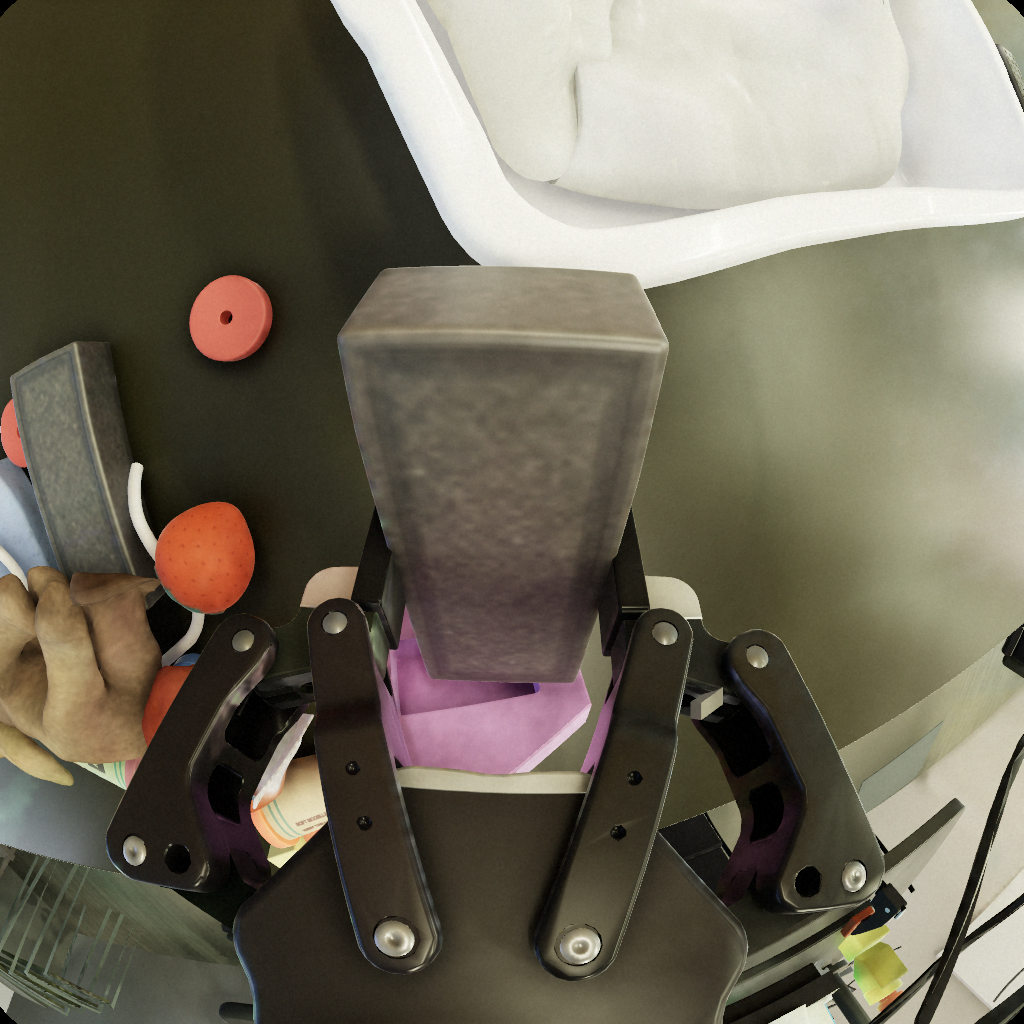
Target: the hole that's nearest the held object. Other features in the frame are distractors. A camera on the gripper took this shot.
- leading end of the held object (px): (503,646)
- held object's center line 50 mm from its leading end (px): (503,563)

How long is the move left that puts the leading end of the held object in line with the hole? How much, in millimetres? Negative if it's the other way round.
+16
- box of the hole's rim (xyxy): [388, 620, 541, 716]
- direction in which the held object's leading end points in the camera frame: [-0.02, 0.67, 0.74]
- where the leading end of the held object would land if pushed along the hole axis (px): (503,661)

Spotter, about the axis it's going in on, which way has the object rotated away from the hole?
Clockwise

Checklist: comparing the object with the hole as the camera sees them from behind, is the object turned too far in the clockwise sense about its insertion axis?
Yes
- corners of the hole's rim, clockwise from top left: (388,641), (522,620), (541,692), (394,716)

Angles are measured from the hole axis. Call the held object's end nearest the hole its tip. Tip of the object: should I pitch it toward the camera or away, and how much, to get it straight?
Toward, 3°

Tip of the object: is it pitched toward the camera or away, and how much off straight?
Away, 3°

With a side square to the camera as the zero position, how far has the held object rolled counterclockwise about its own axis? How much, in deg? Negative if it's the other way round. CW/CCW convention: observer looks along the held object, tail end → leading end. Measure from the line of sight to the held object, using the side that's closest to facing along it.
-2
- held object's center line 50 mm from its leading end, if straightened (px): (501,554)
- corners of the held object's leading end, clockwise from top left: (437,608), (572,612), (575,684), (429,680)
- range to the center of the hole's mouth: 18.4 cm
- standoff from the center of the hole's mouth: 12 mm
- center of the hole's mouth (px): (461,667)
